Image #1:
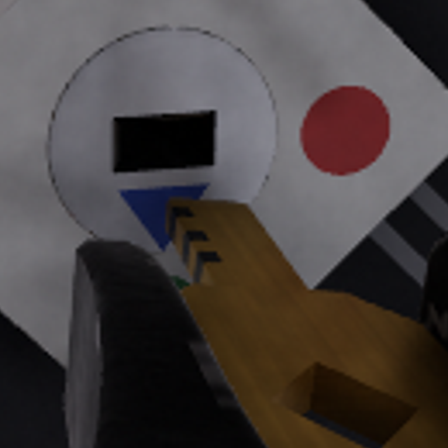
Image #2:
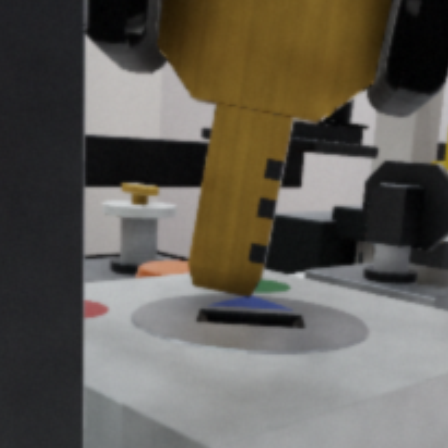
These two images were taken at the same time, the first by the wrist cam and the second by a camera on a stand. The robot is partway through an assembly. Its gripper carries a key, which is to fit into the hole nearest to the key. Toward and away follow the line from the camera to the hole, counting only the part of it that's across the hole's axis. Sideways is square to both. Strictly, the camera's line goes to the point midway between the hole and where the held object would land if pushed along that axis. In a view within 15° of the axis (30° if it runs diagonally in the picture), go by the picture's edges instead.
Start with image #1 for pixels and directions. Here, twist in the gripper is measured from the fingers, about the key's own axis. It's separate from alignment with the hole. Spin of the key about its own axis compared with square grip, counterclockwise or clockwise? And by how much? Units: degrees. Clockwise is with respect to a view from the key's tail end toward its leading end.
2° clockwise
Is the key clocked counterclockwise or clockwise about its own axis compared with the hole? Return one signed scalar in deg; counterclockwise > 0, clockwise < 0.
-5
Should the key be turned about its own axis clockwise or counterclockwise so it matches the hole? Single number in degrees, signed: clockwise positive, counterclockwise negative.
-5
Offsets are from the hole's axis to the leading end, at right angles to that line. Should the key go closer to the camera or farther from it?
Closer
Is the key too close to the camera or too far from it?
Too far
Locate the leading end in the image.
(199,205)
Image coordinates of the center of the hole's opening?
(164,142)
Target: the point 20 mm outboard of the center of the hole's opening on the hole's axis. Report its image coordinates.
(233,209)
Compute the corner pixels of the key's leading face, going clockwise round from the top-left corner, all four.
(164,192), (236,196), (234,219), (162,215)
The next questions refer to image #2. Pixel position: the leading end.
(222,291)
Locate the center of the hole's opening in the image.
(250,318)
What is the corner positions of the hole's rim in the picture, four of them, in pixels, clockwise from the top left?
(204,310), (296,315), (300,327), (201,321)
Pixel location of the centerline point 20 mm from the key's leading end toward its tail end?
(249,143)
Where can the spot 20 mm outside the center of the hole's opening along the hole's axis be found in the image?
(261,156)
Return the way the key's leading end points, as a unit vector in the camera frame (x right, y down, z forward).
[-0.19, 0.96, 0.23]
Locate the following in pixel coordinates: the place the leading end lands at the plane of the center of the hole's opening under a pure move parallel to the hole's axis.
(221,302)
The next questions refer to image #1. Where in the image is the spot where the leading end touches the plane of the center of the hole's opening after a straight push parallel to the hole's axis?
(194,200)
